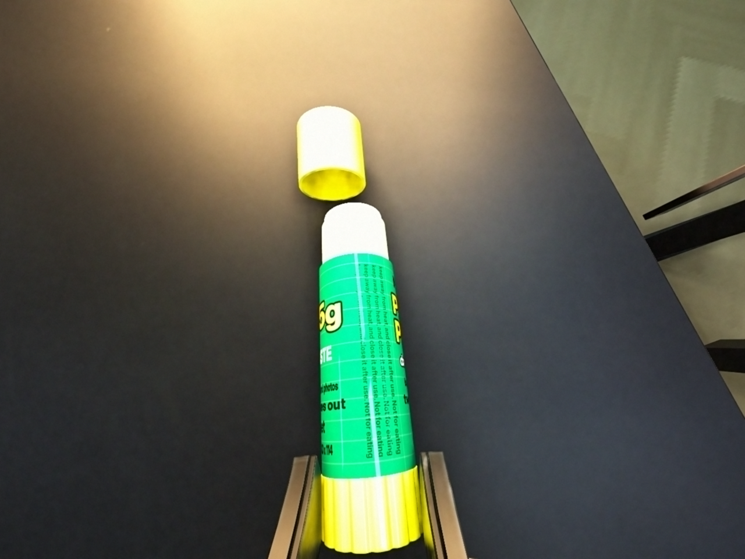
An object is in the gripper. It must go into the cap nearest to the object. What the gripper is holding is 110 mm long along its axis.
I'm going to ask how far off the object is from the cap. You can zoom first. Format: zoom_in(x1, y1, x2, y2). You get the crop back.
zoom_in(250, 80, 600, 430)
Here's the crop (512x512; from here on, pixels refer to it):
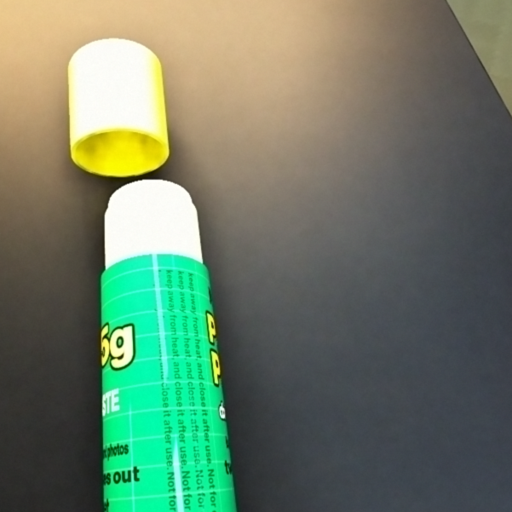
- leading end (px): (150, 204)
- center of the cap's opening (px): (120, 155)
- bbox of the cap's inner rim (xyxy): [74, 130, 164, 175]
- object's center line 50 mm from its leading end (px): (161, 369)
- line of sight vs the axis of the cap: 61°
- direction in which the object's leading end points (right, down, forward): [-0.08, -0.91, 0.40]
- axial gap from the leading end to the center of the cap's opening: 18 mm
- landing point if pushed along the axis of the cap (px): (146, 149)
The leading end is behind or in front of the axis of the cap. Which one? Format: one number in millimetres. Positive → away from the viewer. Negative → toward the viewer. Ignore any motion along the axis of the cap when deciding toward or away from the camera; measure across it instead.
-3
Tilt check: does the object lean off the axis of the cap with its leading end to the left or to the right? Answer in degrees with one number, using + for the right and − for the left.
1
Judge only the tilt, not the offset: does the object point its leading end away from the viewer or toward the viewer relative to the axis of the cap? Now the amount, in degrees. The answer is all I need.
away, 12°
